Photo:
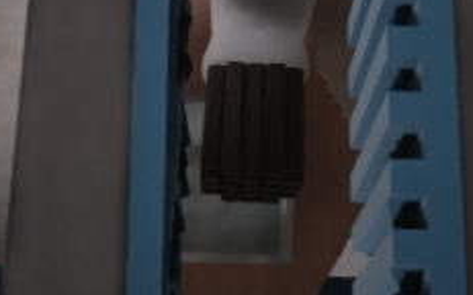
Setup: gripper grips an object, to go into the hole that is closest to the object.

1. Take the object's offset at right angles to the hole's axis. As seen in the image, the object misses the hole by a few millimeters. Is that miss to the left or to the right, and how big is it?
To the right, 3 mm
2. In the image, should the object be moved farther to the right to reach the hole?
No
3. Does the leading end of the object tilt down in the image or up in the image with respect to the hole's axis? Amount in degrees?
0 deg
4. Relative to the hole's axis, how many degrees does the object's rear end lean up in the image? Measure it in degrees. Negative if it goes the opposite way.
0
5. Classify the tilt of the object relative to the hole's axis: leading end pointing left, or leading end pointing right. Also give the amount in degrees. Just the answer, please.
0 deg
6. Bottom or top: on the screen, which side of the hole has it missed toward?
top
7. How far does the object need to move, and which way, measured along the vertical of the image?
2 mm toward the bottom
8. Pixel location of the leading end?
(251, 141)
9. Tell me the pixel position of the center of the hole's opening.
(227, 176)
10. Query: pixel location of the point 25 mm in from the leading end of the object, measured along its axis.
(256, 92)
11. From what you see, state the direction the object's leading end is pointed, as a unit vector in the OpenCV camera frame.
[0.01, 0.32, 0.95]
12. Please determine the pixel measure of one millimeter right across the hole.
7.3
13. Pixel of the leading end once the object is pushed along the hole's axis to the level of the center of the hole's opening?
(249, 159)
